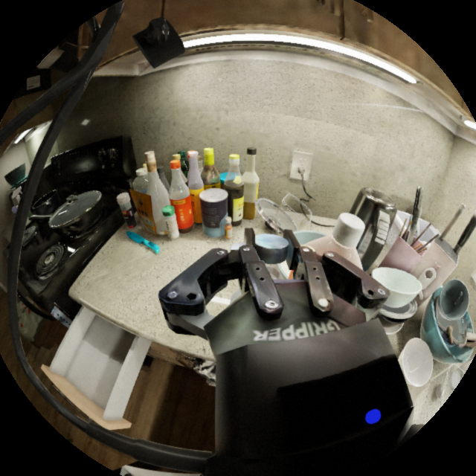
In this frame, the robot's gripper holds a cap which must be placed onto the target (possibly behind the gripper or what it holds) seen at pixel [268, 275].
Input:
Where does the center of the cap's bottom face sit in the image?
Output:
(268, 255)
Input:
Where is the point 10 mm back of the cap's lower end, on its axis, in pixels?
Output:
(269, 244)
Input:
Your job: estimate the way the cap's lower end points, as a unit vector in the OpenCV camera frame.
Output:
[-0.05, 0.92, 0.38]
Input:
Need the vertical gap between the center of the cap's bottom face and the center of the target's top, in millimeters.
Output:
28
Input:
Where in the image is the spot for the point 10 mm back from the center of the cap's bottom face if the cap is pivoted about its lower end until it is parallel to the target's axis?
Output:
(270, 246)
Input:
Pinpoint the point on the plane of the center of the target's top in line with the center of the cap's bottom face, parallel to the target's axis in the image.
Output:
(264, 274)
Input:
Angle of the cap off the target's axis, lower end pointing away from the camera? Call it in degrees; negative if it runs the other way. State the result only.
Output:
-17.5
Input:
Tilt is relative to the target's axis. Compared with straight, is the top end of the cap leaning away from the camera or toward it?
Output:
Away
